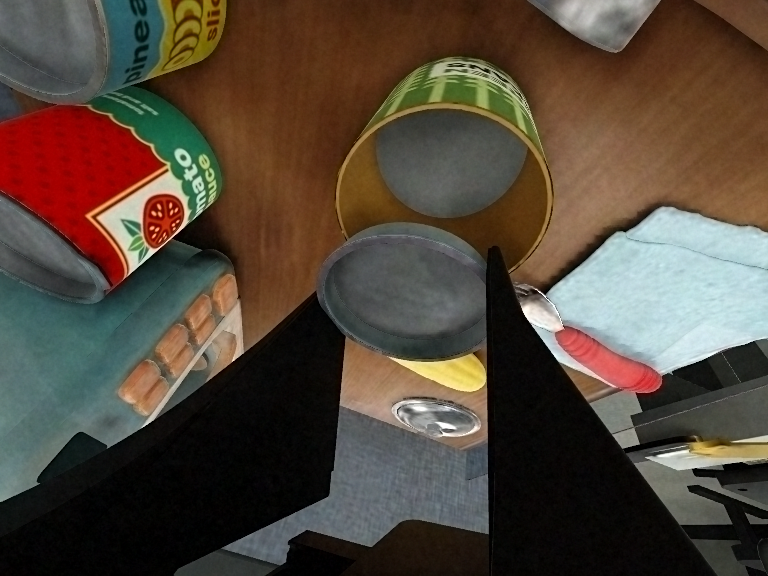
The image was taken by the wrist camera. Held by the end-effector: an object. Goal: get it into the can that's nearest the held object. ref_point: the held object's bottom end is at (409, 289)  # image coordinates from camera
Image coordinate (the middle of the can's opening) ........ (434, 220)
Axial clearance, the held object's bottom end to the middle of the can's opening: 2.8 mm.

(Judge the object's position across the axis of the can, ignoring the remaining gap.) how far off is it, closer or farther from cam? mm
farther, 29.0 mm
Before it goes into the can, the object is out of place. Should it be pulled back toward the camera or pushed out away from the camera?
Pulled back
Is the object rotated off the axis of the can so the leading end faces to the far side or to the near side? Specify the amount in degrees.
0 deg
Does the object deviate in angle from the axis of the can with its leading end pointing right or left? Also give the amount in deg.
0 deg
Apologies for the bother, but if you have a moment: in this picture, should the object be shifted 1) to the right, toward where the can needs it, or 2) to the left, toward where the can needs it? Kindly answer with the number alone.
1
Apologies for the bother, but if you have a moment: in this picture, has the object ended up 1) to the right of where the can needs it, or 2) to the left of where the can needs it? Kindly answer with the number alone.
2
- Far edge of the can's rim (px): (420, 288)
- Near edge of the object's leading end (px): (421, 222)
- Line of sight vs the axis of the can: 34 deg
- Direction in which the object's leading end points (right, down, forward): [0.21, -0.71, 0.67]
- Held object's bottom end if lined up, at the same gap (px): (433, 226)
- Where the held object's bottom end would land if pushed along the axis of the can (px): (410, 284)
